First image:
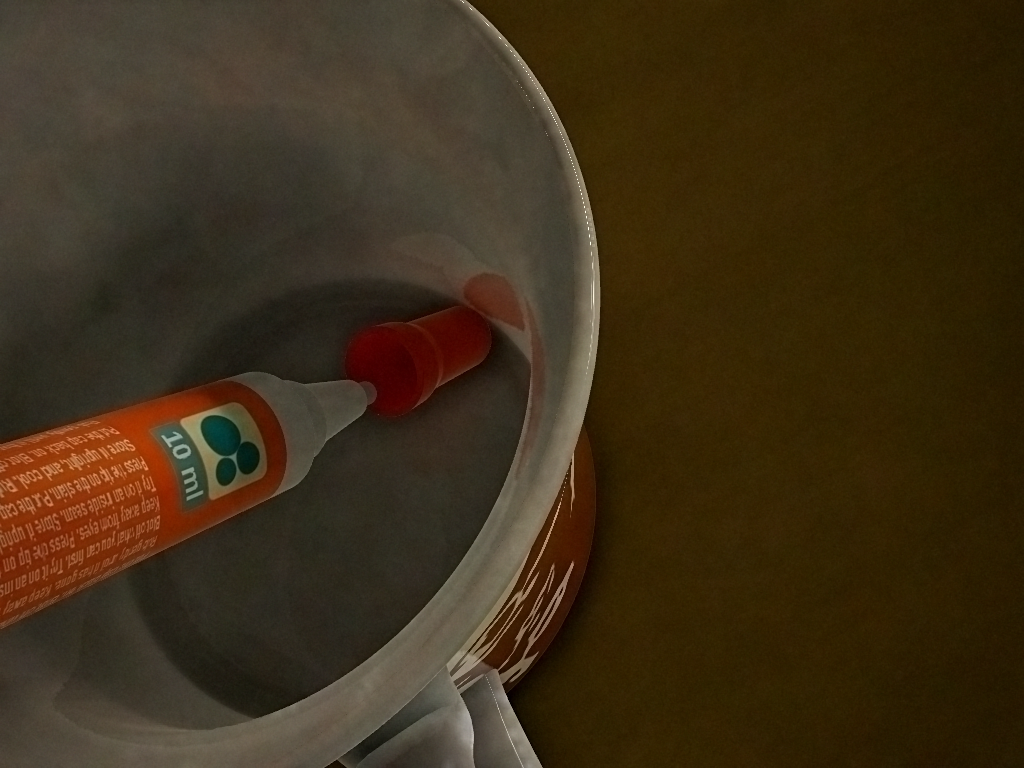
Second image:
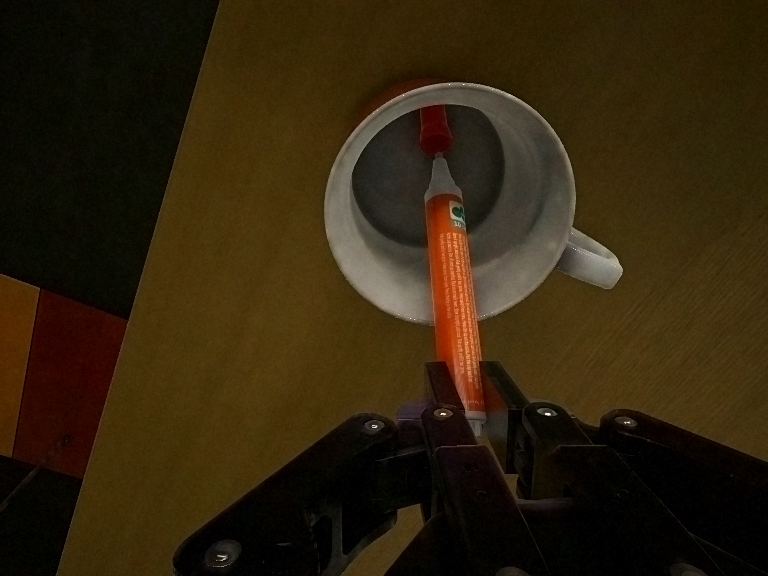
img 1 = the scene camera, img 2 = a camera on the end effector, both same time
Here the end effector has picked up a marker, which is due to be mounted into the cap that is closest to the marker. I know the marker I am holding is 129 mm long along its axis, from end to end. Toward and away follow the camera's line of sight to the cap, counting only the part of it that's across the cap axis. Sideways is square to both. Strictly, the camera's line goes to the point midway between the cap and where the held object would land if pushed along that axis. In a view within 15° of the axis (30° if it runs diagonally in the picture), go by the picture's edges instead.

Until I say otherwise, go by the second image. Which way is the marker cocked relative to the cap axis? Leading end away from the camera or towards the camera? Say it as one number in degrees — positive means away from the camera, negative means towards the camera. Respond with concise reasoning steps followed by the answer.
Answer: Leading end at (438, 153)
50 mm back along its center line: (447, 242)
If it were straight, that would be at (448, 246)
The difference has a component of 3.6 px towards the camera
At about 1.14 px/mm, that's 3.6 / 1.14 = 3.2 mm
Its tail end leans asin(3.2 / 50) = 4° that way, so its leading end points away from the camera
Answer: +4
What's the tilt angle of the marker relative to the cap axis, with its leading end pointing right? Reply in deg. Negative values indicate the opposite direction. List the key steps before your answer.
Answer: Leading end at (438, 153)
50 mm back along its center line: (447, 242)
If it were straight, that would be at (448, 246)
The difference has a component of 0.7 px left
At about 2.38 px/mm, that's 0.7 / 2.38 = 0.3 mm
Its tail end leans asin(0.3 / 50) = 0° that way
Answer: 0
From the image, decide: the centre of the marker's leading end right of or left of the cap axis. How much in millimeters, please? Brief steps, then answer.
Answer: Leading end at (438, 153), cap at (436, 144)
Gap along the axis ≈ 4.4 mm
Pushed straight in, it lands at (437, 146)
Its miss has a component of 1.5 px right
Scale that way ≈ 2.13 px/mm
Offset = 1.5 / 2.13 = 0.7 mm
Answer: right, 0.7 mm
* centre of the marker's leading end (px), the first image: (369, 391)
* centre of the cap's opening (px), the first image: (383, 372)
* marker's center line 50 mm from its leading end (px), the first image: (106, 493)
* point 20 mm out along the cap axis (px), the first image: (305, 408)
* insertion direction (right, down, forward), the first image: [0.43, -0.27, 0.86]
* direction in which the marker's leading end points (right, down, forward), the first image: [0.42, -0.21, 0.88]
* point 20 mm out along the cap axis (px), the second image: (439, 178)
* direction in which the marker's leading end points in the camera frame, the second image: [-0.02, -0.89, 0.46]
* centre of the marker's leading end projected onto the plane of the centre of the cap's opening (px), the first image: (385, 384)
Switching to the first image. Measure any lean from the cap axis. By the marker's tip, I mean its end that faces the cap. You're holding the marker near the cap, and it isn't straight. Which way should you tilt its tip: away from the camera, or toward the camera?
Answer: toward
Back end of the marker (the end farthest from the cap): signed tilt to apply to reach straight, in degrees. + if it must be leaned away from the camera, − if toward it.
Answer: 2°
